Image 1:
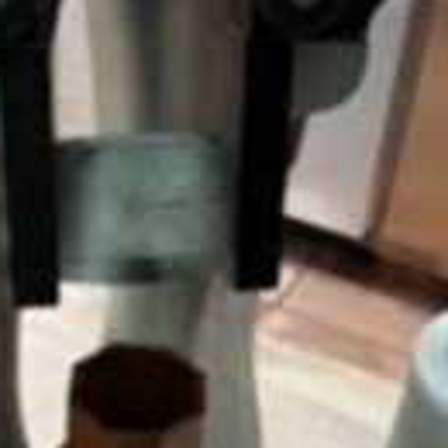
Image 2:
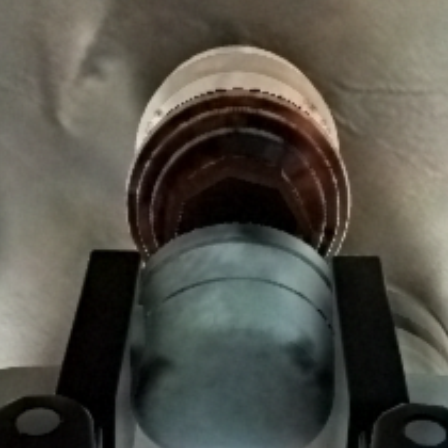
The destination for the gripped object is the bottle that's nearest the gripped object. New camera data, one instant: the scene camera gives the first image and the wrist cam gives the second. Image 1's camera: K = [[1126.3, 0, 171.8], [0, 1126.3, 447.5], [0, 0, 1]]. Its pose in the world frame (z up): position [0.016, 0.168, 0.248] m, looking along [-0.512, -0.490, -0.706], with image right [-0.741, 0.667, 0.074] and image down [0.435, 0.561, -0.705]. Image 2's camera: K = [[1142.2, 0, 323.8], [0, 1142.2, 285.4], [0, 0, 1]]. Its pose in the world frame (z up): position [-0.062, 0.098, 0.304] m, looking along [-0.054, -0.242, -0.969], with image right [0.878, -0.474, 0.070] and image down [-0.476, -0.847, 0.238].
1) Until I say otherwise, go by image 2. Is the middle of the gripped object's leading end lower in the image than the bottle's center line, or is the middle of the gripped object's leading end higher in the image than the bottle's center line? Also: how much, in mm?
4 mm lower
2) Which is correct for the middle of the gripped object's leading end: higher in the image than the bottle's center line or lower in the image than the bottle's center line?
Lower
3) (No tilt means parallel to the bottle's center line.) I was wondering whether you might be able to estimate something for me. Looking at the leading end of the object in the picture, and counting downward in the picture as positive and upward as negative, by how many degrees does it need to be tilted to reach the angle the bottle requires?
+28°
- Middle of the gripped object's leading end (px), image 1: (140, 271)
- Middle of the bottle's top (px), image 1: (137, 387)
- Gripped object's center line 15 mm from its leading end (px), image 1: (136, 172)
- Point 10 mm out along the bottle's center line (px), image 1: (141, 341)
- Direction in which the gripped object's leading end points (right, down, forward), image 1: [0.02, 0.95, 0.30]
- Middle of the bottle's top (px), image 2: (238, 242)
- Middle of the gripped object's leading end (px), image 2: (236, 300)
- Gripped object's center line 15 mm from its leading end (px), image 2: (234, 375)
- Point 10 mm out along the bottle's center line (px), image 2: (237, 255)
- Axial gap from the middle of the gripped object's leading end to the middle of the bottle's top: 21 mm
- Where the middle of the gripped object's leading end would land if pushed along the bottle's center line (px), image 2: (237, 268)
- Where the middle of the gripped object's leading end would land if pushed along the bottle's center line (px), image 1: (133, 370)
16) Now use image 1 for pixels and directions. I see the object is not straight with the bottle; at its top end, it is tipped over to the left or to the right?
It is tipped to the left.
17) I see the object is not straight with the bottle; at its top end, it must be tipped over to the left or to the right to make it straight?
It must be tipped to the right.
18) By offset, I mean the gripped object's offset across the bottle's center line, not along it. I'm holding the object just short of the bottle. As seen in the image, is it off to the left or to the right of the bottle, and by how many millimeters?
To the left, 1 mm
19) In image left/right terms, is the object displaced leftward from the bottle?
Yes
